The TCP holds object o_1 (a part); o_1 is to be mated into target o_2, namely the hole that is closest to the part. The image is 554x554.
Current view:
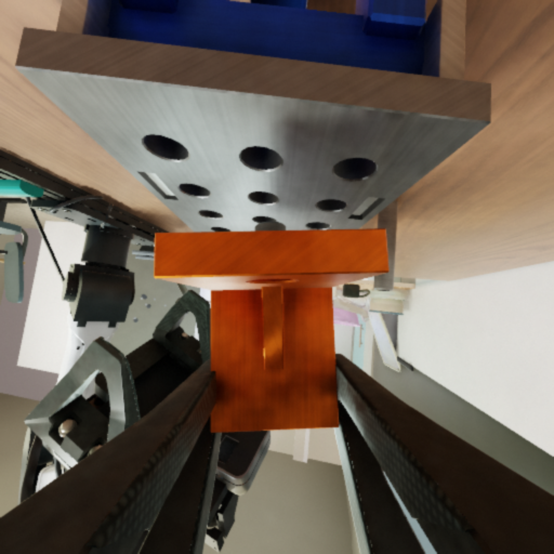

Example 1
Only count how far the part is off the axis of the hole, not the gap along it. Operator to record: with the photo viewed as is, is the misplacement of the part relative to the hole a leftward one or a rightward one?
Rightward
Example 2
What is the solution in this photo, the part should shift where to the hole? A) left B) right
A
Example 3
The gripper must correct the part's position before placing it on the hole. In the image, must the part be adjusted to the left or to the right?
To the left
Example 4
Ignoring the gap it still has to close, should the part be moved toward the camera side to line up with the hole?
No
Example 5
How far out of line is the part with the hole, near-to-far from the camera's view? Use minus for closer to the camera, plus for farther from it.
-7 mm
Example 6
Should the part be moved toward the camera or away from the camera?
away from the camera
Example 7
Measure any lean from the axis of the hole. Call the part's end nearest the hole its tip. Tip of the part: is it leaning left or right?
Left.
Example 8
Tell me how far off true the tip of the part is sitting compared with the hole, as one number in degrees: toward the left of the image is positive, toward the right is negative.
7.2°
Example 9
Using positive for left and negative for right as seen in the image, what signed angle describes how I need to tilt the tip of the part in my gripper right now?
-7.2°
